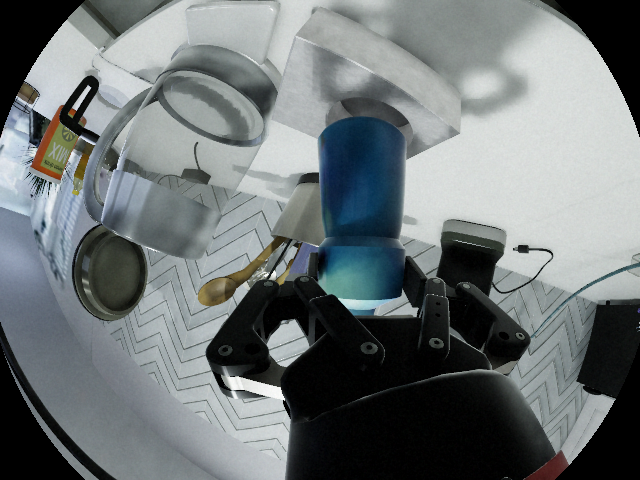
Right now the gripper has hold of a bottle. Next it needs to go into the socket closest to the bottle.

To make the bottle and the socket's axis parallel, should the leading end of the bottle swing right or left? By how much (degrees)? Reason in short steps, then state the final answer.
Leading end at [361, 139]
50 mm back along its center line: [362, 196]
If it were straight, that would be at [344, 192]
The difference has a component of 18.5 px right
At about 1.33 px/mm, that's 18.5 / 1.33 = 13.9 mm
Its rear end leans asin(13.9 / 50) = 16° that way, so its leading end points left
Answer: right, 16°
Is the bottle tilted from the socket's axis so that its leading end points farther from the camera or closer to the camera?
closer
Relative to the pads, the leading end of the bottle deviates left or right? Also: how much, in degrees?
0°
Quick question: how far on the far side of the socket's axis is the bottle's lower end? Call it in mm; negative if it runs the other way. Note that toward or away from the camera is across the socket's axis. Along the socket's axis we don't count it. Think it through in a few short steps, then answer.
Leading end at [361, 139], socket at [369, 128]
Gap along the axis ≈ 12.2 mm
Pushed straight in, it lands at [365, 128]
Its miss has a component of 1.4 px farther from the camera
Scale that way ≈ 0.69 px/mm
Offset = 1.4 / 0.69 = 2.0 mm
Answer: 2.0
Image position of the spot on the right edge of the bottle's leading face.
[401, 143]
